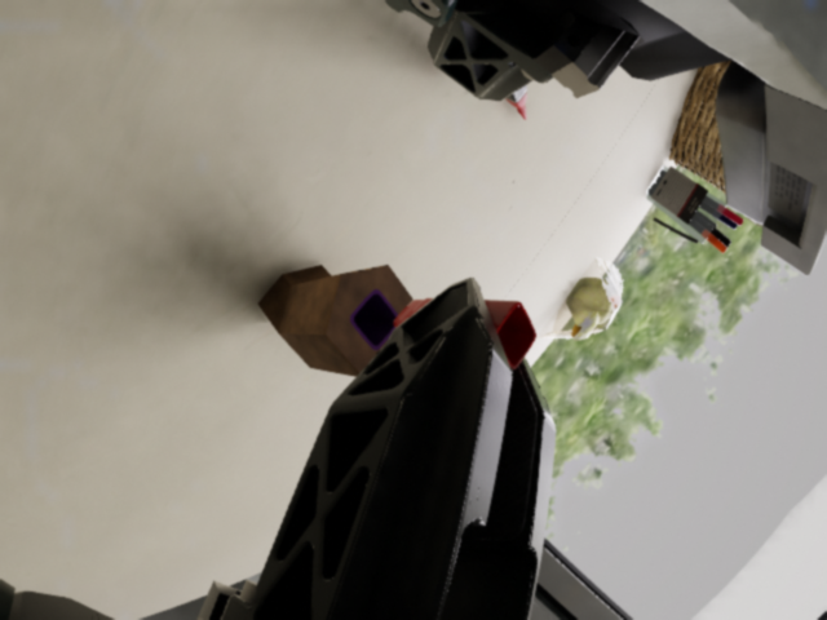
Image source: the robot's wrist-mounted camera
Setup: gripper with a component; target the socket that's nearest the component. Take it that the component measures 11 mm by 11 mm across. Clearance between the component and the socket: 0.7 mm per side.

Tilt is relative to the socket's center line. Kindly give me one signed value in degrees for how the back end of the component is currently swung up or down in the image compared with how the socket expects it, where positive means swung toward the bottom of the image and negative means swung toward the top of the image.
+4.8°
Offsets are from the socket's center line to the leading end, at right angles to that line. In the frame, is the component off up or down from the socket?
down
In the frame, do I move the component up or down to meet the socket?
up
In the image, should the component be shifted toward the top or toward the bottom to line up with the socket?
Toward the top
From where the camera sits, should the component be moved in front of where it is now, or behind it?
behind
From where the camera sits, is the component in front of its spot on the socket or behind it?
in front
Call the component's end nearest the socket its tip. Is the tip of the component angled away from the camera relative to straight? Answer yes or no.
yes
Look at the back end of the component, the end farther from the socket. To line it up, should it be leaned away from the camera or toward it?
Away
